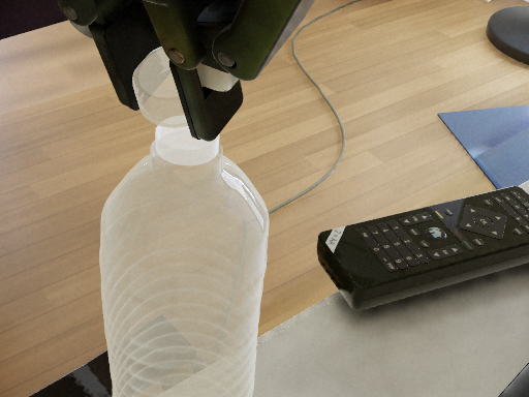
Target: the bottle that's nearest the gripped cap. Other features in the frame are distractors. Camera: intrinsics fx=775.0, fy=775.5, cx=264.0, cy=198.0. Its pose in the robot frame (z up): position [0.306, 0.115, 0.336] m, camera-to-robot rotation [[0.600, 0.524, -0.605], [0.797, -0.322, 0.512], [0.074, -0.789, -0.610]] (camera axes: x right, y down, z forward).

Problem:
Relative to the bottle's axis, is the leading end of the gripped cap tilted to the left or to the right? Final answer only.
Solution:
right
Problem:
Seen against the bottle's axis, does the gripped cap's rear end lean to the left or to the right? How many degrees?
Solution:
12 degrees left
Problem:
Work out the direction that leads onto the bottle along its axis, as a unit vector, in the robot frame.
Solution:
[0.00, 0.00, -1.00]
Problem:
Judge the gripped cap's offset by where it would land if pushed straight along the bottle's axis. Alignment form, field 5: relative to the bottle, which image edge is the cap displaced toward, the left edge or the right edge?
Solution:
Left edge
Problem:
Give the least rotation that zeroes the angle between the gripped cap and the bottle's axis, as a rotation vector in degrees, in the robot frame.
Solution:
[-20, -8, 0]
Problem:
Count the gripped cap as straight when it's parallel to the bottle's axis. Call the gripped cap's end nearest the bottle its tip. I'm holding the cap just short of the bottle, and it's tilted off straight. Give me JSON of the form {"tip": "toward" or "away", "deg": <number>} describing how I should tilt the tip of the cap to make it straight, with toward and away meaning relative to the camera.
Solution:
{"tip": "toward", "deg": 18}
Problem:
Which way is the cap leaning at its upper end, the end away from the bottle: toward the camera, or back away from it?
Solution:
Toward the camera
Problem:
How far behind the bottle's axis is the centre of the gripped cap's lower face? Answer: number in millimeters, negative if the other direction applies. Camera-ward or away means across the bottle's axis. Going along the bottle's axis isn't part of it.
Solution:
2
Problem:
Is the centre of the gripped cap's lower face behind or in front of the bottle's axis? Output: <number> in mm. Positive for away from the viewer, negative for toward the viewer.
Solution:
2
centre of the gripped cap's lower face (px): [179, 95]
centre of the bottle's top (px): [187, 131]
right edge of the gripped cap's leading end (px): [220, 90]
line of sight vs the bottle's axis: 57 degrees
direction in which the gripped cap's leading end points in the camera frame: [0.12, 0.55, 0.83]
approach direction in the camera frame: [-0.07, 0.79, 0.61]
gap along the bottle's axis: 13 mm
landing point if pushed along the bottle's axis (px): [179, 127]
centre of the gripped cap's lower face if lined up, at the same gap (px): [188, 99]
